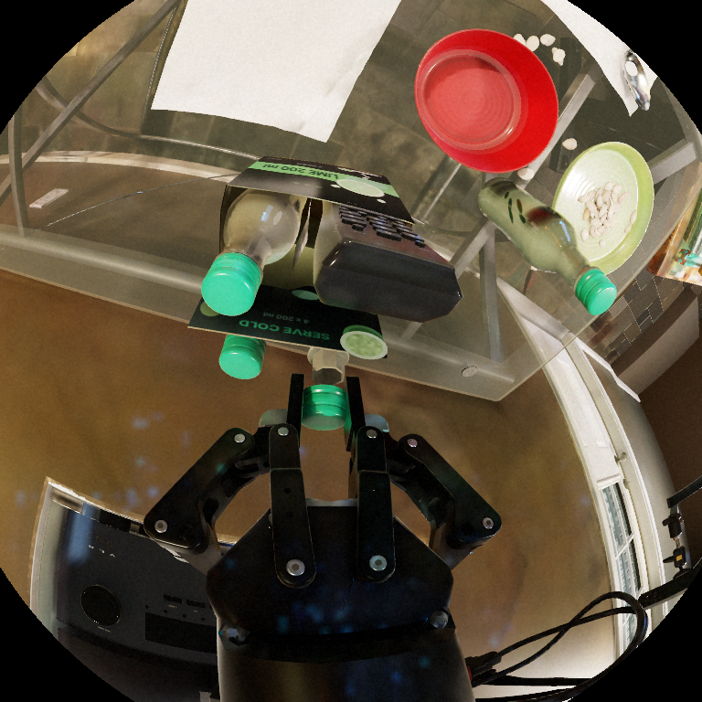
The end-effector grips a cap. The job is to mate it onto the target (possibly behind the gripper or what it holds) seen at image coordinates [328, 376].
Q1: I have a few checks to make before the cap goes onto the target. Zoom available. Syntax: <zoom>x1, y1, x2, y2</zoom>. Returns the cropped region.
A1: <zoom>260, 340, 360, 440</zoom>
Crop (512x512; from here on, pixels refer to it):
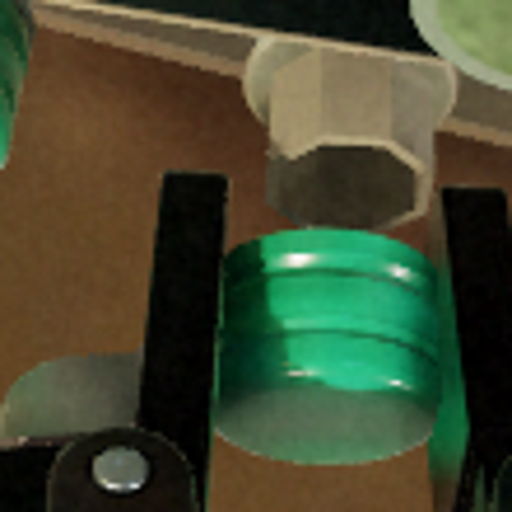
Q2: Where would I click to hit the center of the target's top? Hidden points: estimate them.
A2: (348, 188)
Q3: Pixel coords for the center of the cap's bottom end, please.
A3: (326, 284)
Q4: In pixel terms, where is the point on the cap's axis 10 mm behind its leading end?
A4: (325, 368)
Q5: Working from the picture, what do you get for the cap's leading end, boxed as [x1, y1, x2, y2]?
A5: [209, 225, 443, 334]
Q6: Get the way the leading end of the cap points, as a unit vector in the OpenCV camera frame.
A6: [-0.04, -0.80, 0.59]
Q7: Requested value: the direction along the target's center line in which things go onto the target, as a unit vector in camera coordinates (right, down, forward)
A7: [-0.04, -0.75, 0.66]
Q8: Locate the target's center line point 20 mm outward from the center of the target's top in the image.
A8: (347, 340)
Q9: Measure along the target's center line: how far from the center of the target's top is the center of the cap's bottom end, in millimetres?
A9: 13.6 mm
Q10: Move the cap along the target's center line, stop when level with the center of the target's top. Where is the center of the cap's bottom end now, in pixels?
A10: (328, 182)
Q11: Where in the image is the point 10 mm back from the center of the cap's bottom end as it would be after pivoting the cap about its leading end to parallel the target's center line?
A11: (324, 364)
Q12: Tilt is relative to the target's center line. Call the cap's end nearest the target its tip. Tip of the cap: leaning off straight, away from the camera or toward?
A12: Toward
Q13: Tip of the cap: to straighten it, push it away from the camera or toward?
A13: Away
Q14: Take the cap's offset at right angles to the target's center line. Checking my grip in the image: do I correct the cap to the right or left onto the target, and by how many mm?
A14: Right, 2.4 mm
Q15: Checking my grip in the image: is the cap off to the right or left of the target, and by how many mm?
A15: Left, 2.4 mm
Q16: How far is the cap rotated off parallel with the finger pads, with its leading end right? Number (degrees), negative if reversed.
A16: -0.3
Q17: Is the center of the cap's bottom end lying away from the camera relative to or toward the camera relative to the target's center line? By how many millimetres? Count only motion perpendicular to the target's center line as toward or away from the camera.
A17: 1.0 mm toward
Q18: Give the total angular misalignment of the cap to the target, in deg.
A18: 4.8
